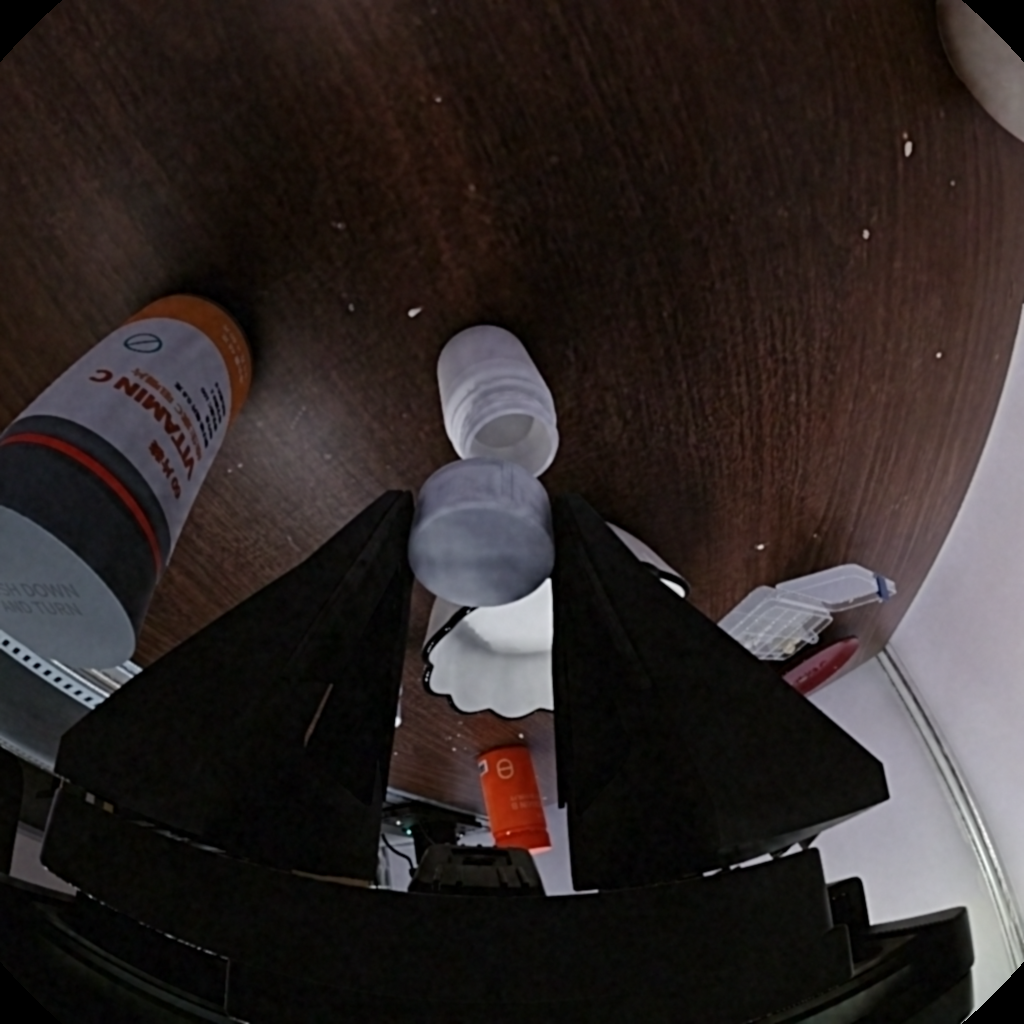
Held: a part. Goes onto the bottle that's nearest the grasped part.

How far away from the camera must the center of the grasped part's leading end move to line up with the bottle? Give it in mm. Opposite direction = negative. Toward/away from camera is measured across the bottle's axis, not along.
3.4
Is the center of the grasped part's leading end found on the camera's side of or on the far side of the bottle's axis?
Camera's side
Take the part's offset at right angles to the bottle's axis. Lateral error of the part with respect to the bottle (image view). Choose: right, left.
Left
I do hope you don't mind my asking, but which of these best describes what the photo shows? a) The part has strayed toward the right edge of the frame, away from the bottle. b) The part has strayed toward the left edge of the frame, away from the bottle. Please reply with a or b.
b
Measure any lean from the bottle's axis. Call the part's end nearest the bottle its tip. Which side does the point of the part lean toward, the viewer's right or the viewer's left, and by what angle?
The viewer's right, 9°
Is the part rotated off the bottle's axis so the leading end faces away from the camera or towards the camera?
Away
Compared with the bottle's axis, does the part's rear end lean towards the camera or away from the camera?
Towards
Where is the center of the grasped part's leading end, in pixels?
(483, 513)
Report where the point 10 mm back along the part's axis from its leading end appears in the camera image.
(481, 544)
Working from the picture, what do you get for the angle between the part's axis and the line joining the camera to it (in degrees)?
39 deg
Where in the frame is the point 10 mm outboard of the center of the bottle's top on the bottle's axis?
(519, 472)
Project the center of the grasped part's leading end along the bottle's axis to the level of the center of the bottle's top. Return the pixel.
(469, 451)
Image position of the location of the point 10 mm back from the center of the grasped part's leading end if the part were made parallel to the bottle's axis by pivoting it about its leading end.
(490, 546)
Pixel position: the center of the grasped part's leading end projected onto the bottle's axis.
(533, 511)
